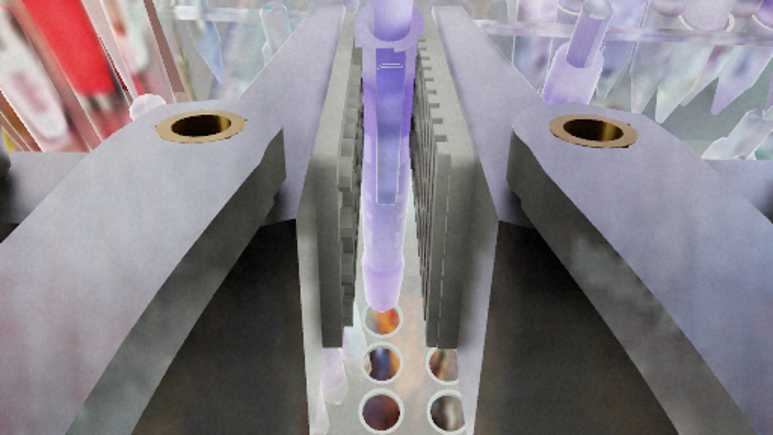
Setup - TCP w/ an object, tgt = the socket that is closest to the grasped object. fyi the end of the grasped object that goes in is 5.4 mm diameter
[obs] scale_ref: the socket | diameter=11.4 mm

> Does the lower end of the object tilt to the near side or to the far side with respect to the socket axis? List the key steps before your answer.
If it were straight, the object would be seen about 23° from end-on
It's seen about 17° from end-on
Its upper end leans 23 - 17 = 6° to the near side, so its lower end points to the far side
So: Far side
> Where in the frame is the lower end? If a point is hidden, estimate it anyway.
(381, 310)
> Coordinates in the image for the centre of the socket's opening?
(382, 317)
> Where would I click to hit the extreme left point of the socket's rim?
(364, 317)
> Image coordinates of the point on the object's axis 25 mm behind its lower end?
(382, 285)
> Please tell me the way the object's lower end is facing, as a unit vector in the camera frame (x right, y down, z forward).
[-0.02, 0.43, 0.90]
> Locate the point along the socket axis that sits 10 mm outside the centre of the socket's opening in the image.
(382, 305)
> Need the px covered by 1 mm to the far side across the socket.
2.9
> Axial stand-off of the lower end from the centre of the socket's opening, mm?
0.7 mm
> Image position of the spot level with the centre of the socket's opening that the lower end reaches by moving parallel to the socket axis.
(381, 311)
